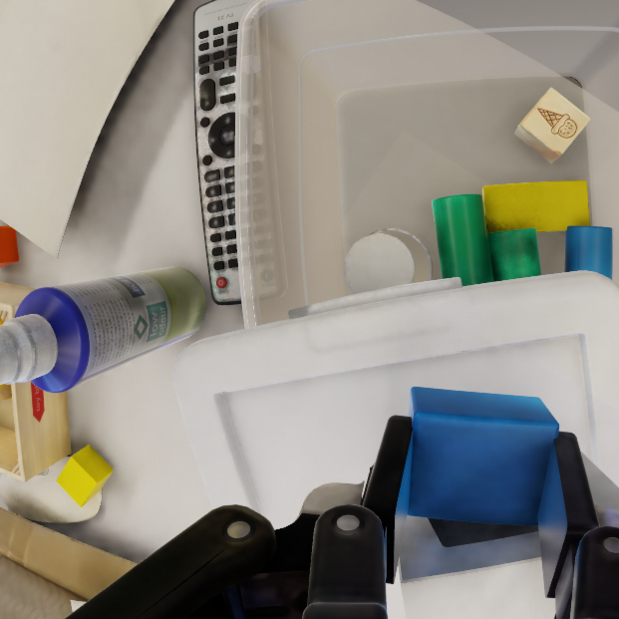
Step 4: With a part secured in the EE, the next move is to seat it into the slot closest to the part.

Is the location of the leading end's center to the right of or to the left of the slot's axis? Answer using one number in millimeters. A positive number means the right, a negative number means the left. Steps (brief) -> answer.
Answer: Leading end at (468, 505), slot at (499, 520)
Gap along the axis ≈ 4.9 mm
Pushed straight in, it lands at (469, 521)
Its miss has a component of 30.1 px to the left
Scale that way ≈ 3.71 px/mm
Offset = 30.1 / 3.71 = 8.1 mm
Answer: -8.1
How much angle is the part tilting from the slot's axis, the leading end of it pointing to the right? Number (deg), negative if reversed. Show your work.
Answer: Leading end at (468, 505)
20 mm back along its center line: (477, 439)
If it were straight, that would be at (462, 436)
The difference has a component of 14.9 px to the right
At about 3.97 px/mm, that's 14.9 / 3.97 = 3.8 mm
Its back end leans asin(3.8 / 20) = 11° that way, so its leading end points to the left
Answer: -11
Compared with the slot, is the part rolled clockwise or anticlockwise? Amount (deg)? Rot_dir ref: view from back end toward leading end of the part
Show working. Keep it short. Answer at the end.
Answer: Across its leading end, its midline runs from (399, 499) to (535, 510)
Matched to the slot, that would run from (399, 505) to (533, 504)
So it's rolled about 9° clockwise
Answer: clockwise, 9°
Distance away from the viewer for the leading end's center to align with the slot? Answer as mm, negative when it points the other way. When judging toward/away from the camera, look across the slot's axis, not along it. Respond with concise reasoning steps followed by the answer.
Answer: Leading end at (468, 505), slot at (499, 520)
Gap along the axis ≈ 4.9 mm
Pushed straight in, it lands at (469, 521)
Its miss has a component of 1.2 px away from the viewer
Scale that way ≈ 1.84 px/mm
Offset = 1.2 / 1.84 = 0.7 mm
Answer: -0.7
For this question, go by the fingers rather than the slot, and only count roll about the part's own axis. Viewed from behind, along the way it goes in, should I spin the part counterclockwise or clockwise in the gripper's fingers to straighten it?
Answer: clockwise
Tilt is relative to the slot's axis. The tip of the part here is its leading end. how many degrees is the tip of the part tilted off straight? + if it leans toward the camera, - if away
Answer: -5°
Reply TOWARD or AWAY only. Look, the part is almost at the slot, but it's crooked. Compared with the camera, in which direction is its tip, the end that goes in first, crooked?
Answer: AWAY
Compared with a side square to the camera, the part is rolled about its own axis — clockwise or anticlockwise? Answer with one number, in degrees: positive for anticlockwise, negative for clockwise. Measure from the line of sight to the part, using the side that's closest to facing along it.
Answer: +6
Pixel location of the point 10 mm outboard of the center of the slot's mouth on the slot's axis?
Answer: (497, 487)
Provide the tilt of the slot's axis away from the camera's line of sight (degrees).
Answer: 60°
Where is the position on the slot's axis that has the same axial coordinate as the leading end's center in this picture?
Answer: (498, 504)
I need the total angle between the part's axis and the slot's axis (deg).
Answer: 12°
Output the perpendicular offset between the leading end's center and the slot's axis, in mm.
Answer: 8.1 mm
